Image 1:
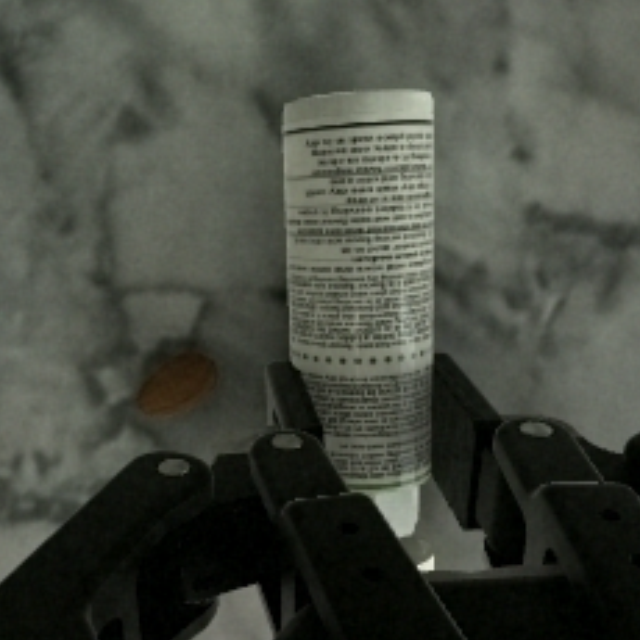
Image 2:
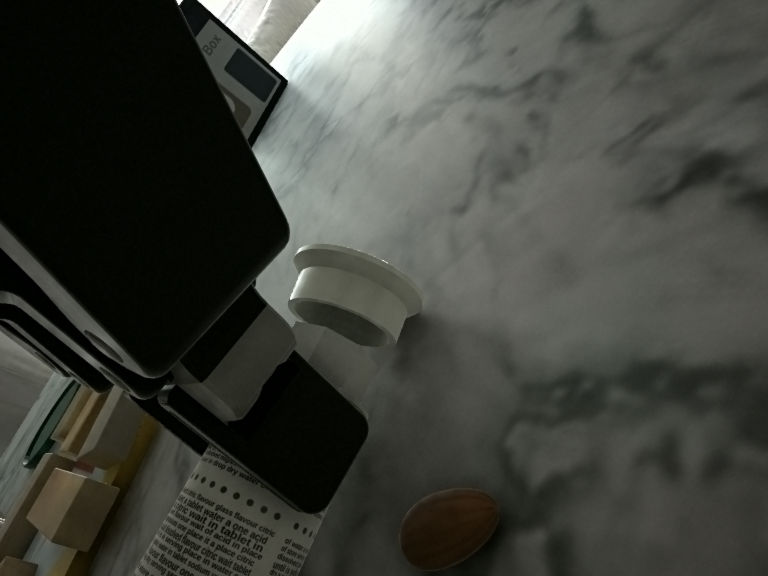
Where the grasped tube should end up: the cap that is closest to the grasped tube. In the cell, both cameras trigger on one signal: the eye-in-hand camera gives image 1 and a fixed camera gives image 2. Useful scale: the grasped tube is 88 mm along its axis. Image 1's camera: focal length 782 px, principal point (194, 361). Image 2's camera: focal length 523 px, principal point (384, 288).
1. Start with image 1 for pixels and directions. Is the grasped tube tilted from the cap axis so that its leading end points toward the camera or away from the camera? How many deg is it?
7° away
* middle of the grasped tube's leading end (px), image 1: (363, 519)
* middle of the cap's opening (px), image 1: (365, 547)
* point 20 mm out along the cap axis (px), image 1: (364, 457)
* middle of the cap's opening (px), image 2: (341, 325)
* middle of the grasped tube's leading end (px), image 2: (332, 348)
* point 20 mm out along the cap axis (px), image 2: (311, 401)
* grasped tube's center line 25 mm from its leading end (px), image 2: (283, 443)
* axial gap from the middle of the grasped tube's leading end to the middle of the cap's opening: 6.3 mm
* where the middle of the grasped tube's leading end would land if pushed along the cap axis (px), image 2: (342, 325)
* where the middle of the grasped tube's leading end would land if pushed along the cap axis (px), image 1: (363, 547)
